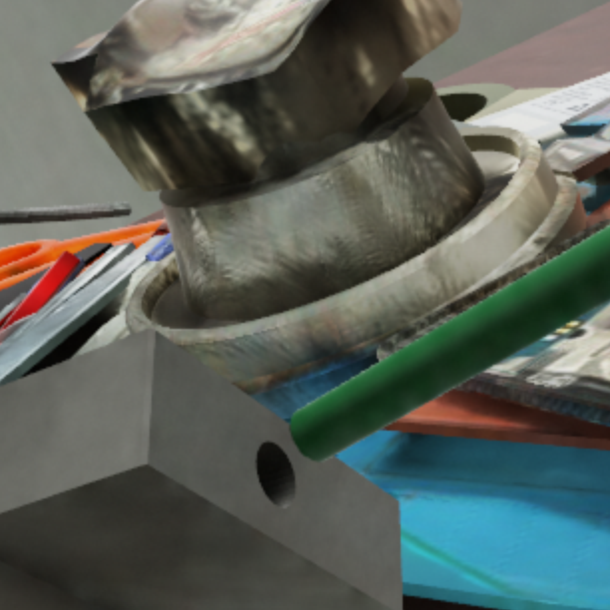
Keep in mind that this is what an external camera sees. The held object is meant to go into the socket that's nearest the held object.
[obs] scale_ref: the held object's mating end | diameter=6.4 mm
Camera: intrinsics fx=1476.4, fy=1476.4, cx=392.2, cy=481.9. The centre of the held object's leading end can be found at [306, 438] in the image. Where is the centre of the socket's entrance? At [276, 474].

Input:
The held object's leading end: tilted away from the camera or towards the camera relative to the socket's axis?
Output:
away
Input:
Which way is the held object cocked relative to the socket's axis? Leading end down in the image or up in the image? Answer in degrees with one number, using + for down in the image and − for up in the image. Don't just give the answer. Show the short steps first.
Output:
Leading end at [306, 438]
30 mm back along its center line: [522, 312]
If it were straight, that would be at [547, 359]
The difference has a component of 51.7 px up in the image
At about 9.82 px/mm, that's 51.7 / 9.82 = 5.3 mm
Its back end leans asin(5.3 / 30) = 10° that way, so its leading end points down in the image
Final answer: 10
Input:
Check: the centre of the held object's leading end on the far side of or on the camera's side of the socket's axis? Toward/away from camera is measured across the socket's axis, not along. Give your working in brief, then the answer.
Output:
Leading end at [306, 438], socket at [276, 474]
Gap along the axis ≈ 9.4 mm
Pushed straight in, it lands at [238, 460]
Its miss has a component of 31.2 px towards the camera
Scale that way ≈ 4.55 px/mm
Offset = 31.2 / 4.55 = 6.9 mm
Final answer: camera's side
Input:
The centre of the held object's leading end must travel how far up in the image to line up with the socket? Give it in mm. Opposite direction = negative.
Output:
-2.9
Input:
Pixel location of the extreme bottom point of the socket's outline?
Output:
[286, 507]
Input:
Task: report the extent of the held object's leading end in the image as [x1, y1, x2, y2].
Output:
[286, 412, 325, 464]
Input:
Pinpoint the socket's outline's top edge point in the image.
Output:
[265, 441]
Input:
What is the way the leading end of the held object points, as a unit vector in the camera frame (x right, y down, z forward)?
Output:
[-0.76, 0.41, 0.50]
